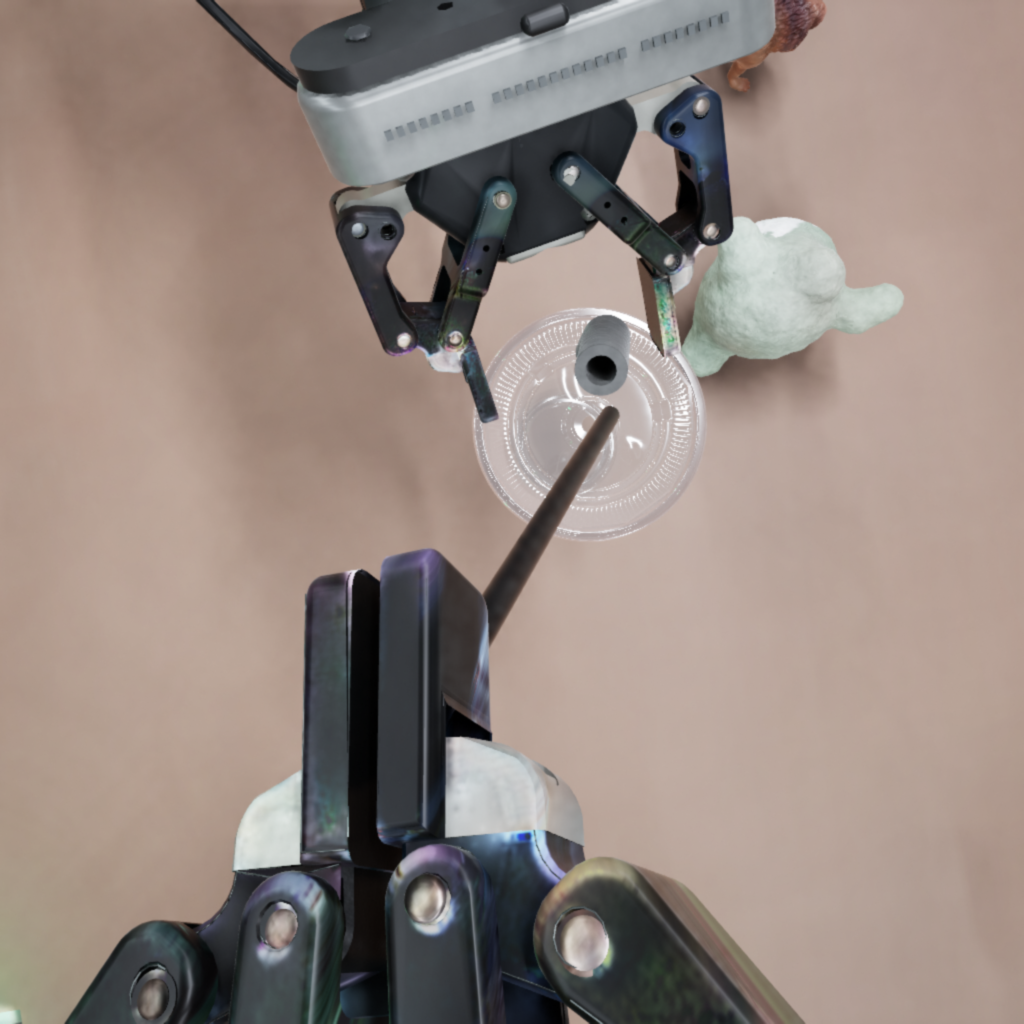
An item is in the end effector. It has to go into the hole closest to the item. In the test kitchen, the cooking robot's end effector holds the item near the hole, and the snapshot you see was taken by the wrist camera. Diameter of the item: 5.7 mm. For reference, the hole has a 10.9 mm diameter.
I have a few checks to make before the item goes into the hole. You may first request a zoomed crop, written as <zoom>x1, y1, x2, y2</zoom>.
<zoom>540, 330, 680, 470</zoom>
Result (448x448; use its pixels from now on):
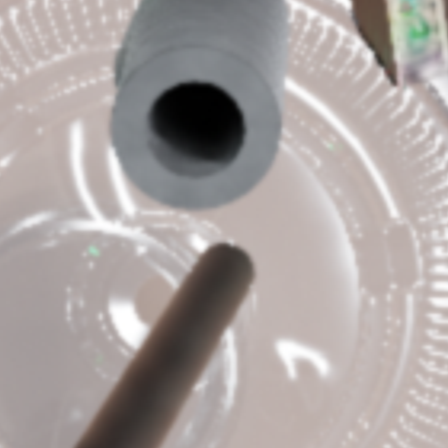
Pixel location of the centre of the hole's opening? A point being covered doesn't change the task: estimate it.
(195, 130)
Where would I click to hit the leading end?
(224, 272)
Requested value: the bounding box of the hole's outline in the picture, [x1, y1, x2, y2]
[145, 81, 245, 178]
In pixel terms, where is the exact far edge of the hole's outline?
(188, 177)
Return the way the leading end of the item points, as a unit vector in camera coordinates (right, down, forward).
[0.24, -0.34, 0.91]
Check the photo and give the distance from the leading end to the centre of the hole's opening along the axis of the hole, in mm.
51.0
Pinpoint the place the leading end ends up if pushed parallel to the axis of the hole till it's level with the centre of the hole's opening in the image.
(243, 118)
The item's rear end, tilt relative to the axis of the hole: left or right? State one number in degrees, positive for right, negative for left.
-7
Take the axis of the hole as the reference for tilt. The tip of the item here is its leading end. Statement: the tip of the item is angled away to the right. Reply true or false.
true
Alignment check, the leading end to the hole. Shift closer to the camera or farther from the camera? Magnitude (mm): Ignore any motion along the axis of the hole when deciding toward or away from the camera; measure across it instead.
2.1 mm farther
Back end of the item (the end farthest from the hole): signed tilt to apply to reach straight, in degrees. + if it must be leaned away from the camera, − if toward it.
4°
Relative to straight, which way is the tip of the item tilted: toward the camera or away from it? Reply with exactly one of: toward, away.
away
